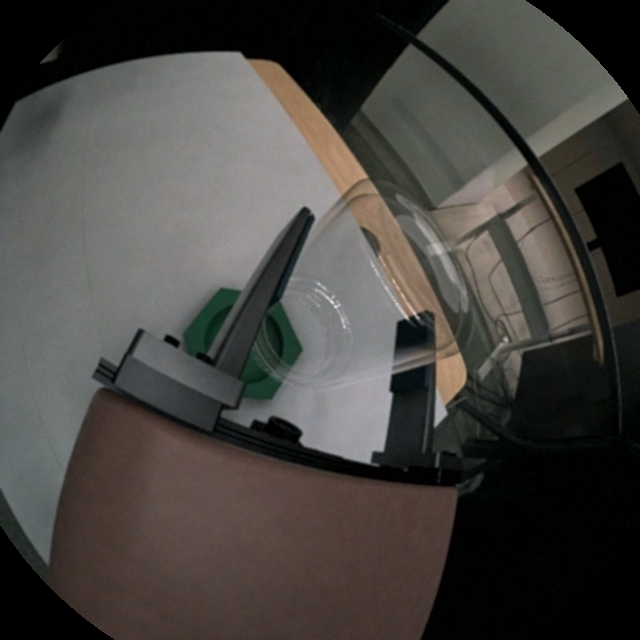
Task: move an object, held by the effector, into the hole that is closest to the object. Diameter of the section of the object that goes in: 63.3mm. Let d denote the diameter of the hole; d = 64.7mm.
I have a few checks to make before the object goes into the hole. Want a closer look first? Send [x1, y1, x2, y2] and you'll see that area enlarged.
[90, 150, 420, 480]
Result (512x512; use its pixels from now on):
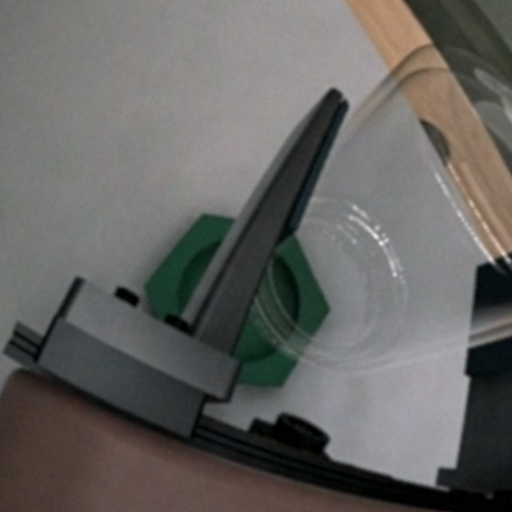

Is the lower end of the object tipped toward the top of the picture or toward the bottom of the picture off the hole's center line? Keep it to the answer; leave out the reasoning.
Down

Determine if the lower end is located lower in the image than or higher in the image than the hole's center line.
Lower

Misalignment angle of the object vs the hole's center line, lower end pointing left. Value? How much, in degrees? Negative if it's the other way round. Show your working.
Lower end at [311, 290]
50 mm back along its center line: [391, 243]
If it were straight, that would be at [362, 258]
The difference has a component of 31.1 px right
At about 2.94 px/mm, that's 31.1 / 2.94 = 10.6 mm
Its top leans asin(10.6 / 50) = 12° that way, so its lower end points left
Final answer: 12

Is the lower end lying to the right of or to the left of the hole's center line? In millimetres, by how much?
23.0 mm right

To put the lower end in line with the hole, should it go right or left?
Left

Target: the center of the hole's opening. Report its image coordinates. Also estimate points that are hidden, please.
[239, 299]

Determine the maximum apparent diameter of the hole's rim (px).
127

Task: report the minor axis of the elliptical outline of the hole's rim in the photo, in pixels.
122

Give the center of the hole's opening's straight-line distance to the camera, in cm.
20.9 cm

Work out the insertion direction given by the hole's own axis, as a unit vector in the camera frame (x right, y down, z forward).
[-0.41, 0.25, 0.88]

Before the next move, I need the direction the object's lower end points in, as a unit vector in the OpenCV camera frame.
[-0.59, 0.35, 0.73]

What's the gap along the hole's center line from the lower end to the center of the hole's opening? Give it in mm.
Hard to tell when looking along the axis: about 31 to 52 mm. A side view would help.

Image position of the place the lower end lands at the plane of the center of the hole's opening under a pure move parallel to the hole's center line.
[283, 308]

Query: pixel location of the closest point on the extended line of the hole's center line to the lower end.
[256, 277]
